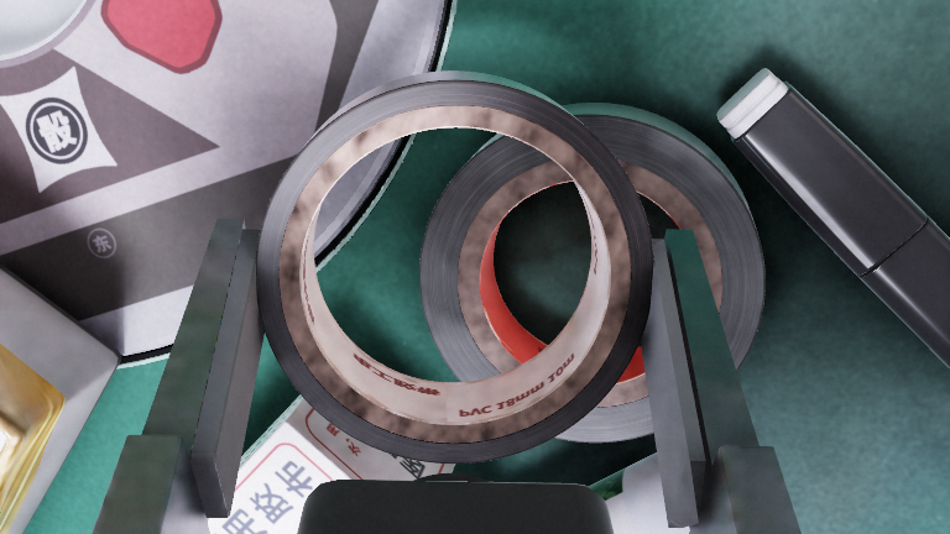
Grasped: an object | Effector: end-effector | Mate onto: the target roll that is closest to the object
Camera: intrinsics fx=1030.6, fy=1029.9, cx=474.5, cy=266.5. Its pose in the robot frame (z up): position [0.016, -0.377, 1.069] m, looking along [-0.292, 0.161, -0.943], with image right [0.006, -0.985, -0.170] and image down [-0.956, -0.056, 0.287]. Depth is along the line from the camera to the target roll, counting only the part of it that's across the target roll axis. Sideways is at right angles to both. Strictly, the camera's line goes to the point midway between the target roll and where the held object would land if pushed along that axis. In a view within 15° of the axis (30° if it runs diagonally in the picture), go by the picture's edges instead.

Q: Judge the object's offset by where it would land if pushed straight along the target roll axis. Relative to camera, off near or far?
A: Near
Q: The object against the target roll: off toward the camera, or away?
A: toward the camera
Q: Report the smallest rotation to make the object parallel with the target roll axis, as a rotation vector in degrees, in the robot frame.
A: [-12, -2, 0]
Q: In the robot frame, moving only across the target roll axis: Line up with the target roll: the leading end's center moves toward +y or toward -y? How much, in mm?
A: 21 mm -y
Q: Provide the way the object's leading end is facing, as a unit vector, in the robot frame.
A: [-0.04, 0.21, -0.98]
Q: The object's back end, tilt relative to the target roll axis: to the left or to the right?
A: right
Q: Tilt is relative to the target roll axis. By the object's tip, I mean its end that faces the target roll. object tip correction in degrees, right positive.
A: 11
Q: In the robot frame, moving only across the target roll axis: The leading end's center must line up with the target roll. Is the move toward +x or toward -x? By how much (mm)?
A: 11 mm -x
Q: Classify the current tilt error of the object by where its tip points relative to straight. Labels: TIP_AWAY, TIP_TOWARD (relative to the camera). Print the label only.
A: TIP_AWAY
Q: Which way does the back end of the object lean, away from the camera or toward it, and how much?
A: Toward the camera, 6 degrees.
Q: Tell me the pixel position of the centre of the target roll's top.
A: (587, 287)
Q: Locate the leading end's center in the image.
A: (453, 252)
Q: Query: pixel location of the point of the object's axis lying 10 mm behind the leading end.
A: (455, 267)
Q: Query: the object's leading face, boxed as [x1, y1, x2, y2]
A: [273, 71, 631, 417]
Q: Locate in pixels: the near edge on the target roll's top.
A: (660, 127)
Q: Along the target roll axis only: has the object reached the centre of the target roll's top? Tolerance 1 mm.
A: no
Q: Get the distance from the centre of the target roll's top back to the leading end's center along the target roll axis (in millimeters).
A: 19
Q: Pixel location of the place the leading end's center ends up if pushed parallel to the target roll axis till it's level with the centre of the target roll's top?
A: (472, 224)
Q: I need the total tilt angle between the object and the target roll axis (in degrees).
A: 12
